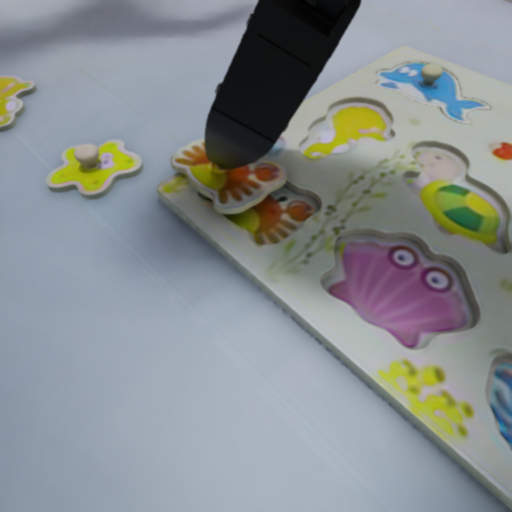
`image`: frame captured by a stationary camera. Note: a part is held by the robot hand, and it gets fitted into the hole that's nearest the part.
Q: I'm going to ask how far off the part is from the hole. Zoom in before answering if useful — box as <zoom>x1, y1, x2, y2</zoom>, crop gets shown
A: <zoom>120, 30, 400, 310</zoom>
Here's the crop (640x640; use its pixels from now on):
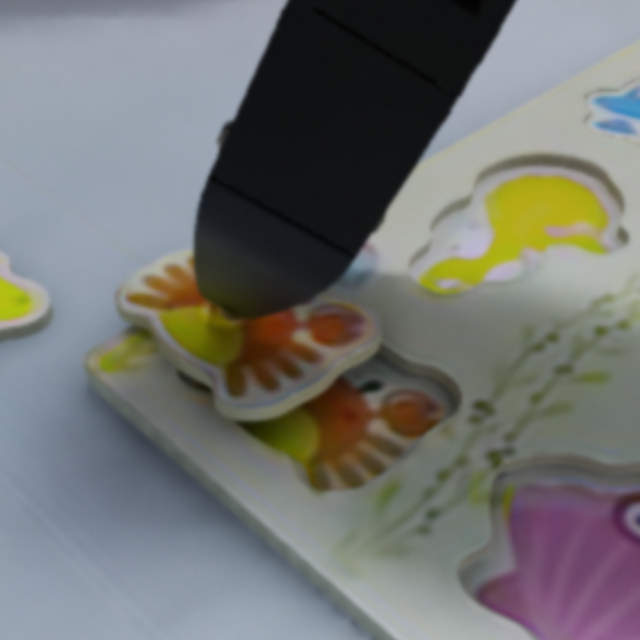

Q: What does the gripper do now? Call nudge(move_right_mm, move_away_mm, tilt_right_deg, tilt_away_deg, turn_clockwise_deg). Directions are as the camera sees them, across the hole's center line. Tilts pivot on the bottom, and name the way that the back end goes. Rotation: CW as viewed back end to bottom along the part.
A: nudge(15.1, -17.9, 0, 0, -2)

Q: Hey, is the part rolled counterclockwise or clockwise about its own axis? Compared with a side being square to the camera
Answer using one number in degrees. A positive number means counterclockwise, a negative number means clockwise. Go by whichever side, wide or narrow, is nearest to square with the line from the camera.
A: 32
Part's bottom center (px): (246, 321)
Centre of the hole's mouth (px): (317, 379)
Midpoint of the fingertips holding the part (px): (233, 284)
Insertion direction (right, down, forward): [0.03, 0.62, 0.78]
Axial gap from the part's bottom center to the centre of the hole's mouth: 2.7 mm
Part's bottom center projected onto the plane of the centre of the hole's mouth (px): (247, 330)
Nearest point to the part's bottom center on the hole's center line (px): (317, 370)
